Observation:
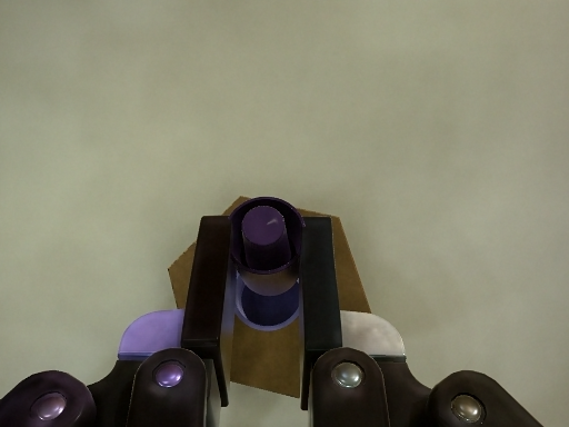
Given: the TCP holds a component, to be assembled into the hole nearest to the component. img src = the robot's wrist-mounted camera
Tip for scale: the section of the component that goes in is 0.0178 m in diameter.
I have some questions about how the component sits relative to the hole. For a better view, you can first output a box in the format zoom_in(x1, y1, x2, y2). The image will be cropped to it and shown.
zoom_in(190, 160, 370, 340)
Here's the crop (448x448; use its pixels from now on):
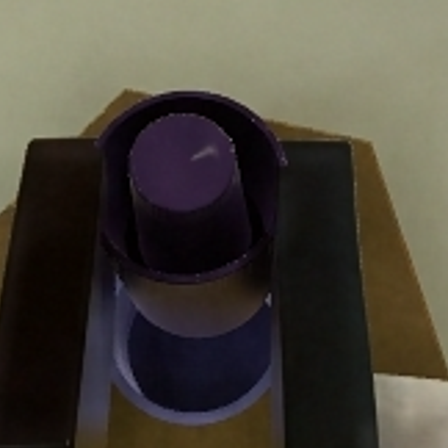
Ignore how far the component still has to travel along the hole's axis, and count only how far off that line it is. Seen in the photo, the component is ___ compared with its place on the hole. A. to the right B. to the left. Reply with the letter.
A
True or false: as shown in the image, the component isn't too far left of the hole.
True
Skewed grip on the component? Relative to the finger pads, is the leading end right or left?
right
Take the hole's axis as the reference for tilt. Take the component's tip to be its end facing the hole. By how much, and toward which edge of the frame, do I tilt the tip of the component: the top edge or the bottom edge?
8° toward the top edge
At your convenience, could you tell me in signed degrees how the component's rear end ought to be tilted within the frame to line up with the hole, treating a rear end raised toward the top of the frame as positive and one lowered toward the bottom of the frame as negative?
-8°
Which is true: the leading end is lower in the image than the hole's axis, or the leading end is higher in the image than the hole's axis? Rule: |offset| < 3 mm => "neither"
higher
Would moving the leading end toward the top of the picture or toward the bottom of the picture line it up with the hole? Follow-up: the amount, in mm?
4 mm down
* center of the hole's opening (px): [193, 327]
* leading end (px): [199, 265]
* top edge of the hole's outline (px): [194, 244]
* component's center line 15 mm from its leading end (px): [191, 215]
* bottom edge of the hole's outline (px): [193, 412]
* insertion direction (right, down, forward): [0.05, 0.27, 0.96]
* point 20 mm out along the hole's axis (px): [178, 298]
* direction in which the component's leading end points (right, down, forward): [0.03, 0.40, 0.92]
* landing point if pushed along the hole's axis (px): [209, 289]
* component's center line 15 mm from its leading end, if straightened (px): [188, 235]
